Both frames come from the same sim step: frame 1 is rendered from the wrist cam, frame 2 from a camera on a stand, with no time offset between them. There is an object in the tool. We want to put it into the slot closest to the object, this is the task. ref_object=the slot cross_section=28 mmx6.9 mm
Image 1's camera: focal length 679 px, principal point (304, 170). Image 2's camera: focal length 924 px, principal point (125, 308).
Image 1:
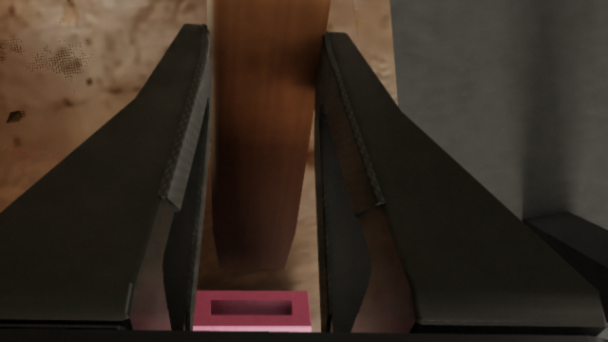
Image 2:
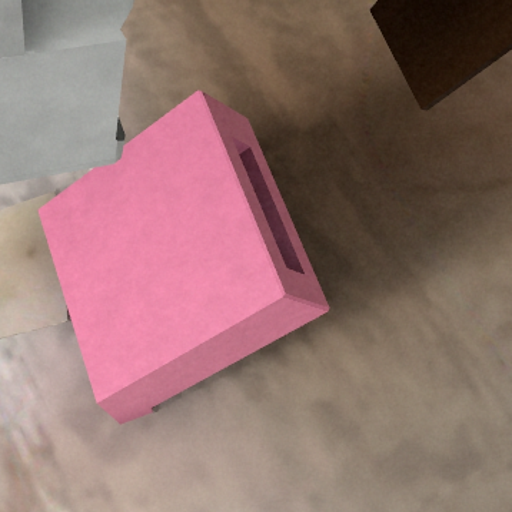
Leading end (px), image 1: (251, 266)
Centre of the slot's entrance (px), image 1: (251, 307)
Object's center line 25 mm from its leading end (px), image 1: (254, 219)
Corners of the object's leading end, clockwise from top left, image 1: (219, 263), (284, 264), (284, 268), (218, 267)
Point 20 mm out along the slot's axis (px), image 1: (253, 264)
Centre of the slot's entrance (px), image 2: (267, 204)
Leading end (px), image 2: (397, 59)
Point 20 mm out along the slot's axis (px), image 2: (364, 142)
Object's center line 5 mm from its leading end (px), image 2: (422, 35)
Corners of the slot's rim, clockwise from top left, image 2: (231, 136), (250, 146), (305, 274), (286, 267)
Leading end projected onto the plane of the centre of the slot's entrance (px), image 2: (220, 178)
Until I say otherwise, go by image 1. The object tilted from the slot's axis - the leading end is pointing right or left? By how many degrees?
1 degree left
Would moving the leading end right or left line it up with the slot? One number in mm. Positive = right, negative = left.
0.3
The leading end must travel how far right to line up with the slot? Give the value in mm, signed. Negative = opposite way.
0.3
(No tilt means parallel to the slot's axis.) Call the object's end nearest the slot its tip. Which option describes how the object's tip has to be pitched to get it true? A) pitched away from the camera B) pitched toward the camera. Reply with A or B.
B
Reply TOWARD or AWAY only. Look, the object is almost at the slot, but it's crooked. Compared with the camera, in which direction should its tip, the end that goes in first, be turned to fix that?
TOWARD
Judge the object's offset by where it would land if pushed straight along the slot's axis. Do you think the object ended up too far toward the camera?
Yes
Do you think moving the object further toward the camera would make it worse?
Yes
